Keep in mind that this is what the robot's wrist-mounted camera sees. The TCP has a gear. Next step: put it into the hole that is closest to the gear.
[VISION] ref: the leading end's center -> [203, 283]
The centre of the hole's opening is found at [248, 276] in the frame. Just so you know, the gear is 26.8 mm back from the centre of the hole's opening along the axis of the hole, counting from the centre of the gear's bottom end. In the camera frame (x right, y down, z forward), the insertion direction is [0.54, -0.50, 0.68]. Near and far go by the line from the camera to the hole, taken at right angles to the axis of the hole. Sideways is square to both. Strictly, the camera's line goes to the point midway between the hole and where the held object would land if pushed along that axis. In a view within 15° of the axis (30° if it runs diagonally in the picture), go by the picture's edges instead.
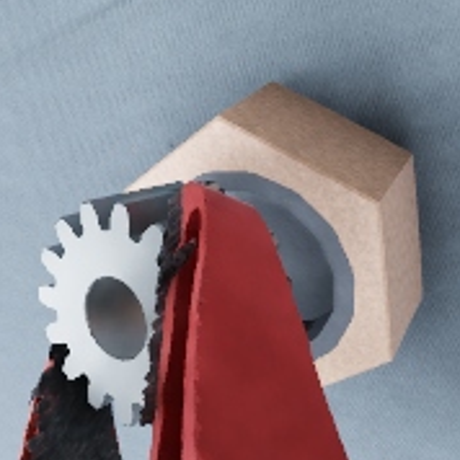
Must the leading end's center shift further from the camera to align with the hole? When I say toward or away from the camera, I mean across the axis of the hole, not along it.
Yes

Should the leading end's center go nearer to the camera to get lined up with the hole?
No

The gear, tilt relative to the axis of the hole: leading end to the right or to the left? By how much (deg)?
Right, 15°

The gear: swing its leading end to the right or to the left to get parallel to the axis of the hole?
Left

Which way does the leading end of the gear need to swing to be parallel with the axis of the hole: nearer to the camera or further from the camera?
Nearer

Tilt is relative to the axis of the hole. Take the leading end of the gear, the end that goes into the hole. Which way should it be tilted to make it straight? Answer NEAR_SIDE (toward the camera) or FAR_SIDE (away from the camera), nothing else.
NEAR_SIDE
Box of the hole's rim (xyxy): [169, 191, 334, 352]
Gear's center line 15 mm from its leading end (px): [154, 303]
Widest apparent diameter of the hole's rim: 184 px
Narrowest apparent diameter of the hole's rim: 140 px
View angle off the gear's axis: 41°
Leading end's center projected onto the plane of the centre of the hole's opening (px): [258, 227]
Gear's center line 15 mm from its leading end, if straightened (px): [164, 322]
